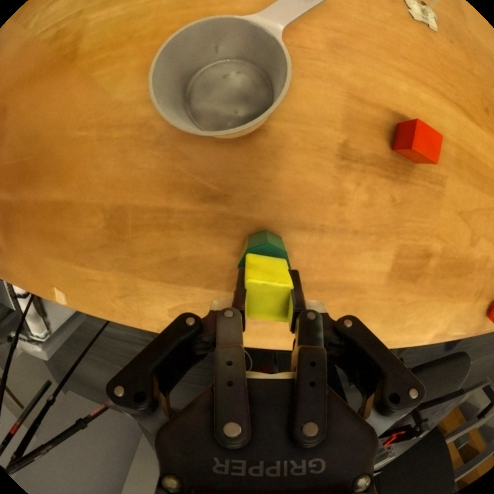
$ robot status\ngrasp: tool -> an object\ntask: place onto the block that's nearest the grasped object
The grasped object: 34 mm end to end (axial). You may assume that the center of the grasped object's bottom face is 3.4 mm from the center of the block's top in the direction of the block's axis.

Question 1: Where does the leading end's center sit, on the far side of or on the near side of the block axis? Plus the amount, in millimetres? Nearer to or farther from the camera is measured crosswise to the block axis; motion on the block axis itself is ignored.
2 mm to the far side

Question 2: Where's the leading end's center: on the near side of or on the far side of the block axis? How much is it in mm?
2 mm to the far side

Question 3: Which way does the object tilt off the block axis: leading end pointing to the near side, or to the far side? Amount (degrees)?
5° to the near side

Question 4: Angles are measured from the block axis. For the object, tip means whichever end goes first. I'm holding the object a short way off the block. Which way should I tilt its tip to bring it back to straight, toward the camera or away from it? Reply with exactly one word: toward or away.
away

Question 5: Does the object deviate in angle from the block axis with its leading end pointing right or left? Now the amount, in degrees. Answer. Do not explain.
0°

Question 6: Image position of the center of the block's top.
[264, 269]

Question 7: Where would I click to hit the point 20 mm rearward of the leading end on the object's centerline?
[267, 289]

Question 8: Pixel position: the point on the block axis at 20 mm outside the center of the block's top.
[265, 282]

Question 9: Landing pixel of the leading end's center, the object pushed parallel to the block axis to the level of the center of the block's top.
[265, 271]
